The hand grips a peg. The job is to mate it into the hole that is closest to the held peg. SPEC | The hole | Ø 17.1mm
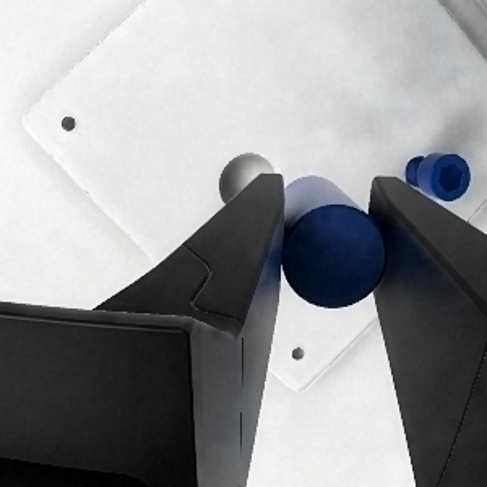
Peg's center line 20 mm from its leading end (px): (319, 225)
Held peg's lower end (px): (311, 211)
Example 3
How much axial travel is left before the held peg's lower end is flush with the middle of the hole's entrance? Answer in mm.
Hard to tell from nearly end-on: roughly 20 to 38 mm. A look from the side would settle it.
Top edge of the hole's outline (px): (251, 152)
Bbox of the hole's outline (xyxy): [219, 153, 282, 216]
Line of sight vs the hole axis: 13°
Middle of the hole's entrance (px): (251, 185)
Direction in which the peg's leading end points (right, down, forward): [0.03, -0.03, 1.00]
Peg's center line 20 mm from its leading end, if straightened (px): (340, 226)
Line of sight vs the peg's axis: 9°
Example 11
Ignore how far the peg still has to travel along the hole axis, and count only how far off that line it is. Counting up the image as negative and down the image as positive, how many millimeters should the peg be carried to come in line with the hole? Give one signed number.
-2.6 mm
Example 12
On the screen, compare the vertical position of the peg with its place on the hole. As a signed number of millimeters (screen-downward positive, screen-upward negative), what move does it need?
-2.6 mm
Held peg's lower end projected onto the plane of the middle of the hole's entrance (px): (279, 194)
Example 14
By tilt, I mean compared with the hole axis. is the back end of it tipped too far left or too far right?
left
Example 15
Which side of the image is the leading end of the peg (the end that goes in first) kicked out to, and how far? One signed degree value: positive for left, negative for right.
-12°
